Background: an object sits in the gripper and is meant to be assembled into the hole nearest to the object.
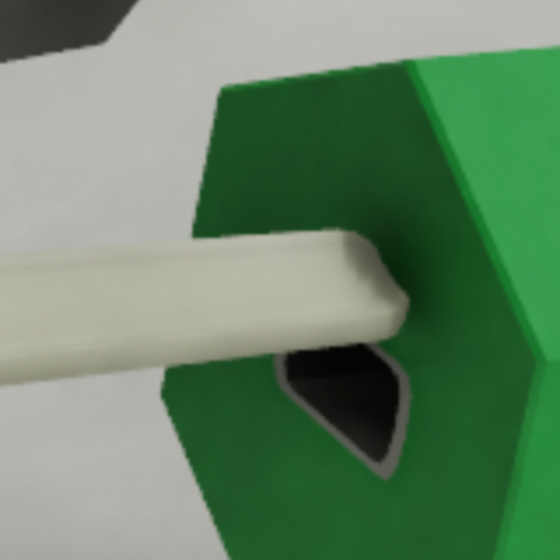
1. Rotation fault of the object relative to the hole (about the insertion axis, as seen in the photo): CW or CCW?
CW

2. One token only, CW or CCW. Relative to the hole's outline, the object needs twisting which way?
CCW

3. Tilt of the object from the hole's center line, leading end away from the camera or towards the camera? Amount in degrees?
1.5 degrees towards

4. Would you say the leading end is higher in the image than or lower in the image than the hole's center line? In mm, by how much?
7 mm higher

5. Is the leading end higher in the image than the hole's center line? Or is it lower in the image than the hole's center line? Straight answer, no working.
higher

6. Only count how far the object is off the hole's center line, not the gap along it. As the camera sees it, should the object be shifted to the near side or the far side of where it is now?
the far side

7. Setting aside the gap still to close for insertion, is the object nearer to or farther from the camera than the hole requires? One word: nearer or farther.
nearer

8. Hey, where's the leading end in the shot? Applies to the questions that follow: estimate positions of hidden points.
(387, 282)

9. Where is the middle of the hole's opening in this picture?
(341, 378)

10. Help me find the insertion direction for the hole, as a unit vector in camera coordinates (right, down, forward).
[0.81, -0.09, 0.57]

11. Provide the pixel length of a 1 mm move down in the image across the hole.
12.6

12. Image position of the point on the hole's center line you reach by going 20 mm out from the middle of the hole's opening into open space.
(127, 402)

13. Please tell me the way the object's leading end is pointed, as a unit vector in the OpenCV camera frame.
[0.83, -0.08, 0.55]

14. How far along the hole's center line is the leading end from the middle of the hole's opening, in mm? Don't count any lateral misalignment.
1 mm

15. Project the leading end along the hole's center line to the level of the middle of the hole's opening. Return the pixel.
(393, 281)

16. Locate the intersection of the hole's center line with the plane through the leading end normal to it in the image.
(335, 379)
